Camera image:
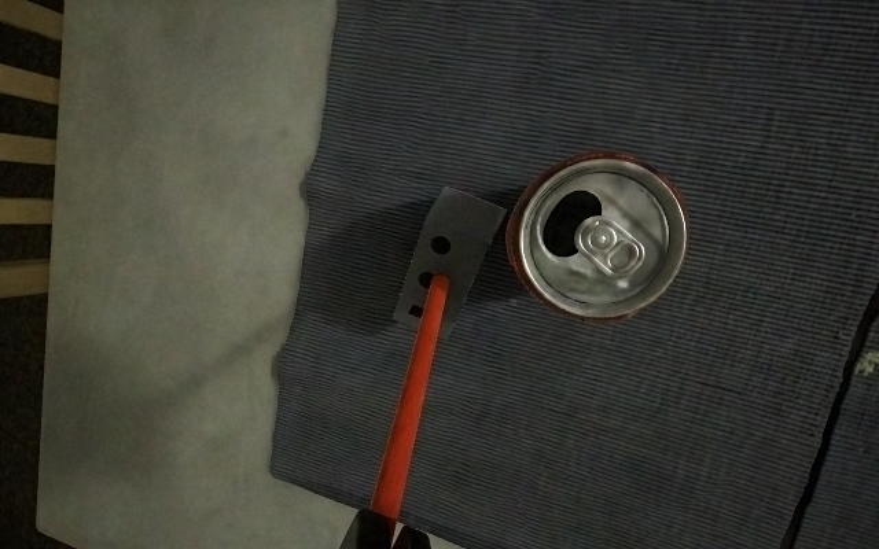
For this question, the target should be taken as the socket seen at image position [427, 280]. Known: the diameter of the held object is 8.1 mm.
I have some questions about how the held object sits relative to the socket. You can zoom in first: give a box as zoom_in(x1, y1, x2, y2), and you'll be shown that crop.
zoom_in(390, 210, 530, 350)
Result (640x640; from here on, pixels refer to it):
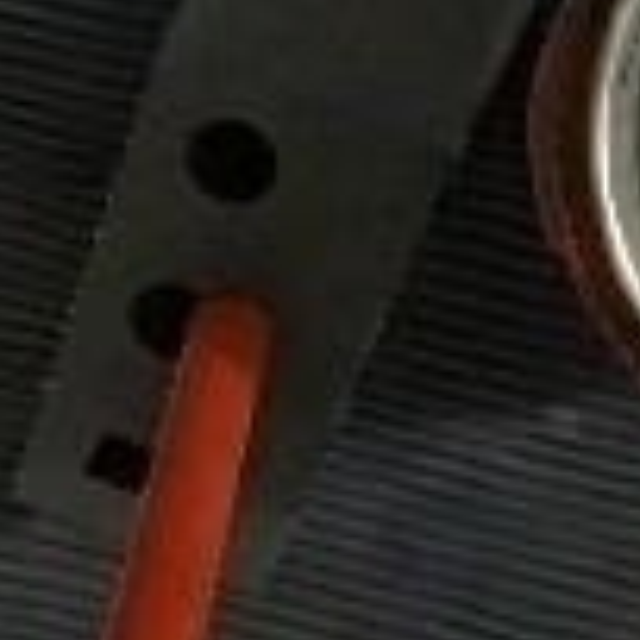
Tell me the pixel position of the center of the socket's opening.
(172, 320)
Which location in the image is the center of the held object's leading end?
(232, 318)
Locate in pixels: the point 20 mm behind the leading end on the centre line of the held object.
(202, 440)
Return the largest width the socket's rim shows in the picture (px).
90
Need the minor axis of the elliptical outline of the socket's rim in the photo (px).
73
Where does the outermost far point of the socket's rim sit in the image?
(157, 354)
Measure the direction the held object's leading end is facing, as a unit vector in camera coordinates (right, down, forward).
[0.14, -0.57, 0.81]
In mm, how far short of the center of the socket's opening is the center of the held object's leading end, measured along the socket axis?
7.9 mm
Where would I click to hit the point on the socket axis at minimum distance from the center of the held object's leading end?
(153, 360)
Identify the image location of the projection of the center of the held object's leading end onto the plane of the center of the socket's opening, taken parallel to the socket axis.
(248, 279)
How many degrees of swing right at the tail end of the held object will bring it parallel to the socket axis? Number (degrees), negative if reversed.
-5.2
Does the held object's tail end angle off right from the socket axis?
Yes
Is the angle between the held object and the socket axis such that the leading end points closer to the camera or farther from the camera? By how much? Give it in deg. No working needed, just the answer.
0.8° closer
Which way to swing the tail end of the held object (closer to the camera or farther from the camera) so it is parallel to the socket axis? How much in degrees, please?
0.8° closer
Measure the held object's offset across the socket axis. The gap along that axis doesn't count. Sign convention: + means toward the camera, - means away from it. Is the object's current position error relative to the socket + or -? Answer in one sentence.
The error is +.
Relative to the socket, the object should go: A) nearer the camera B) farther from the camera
B
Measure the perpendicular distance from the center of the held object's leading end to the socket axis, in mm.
10.8
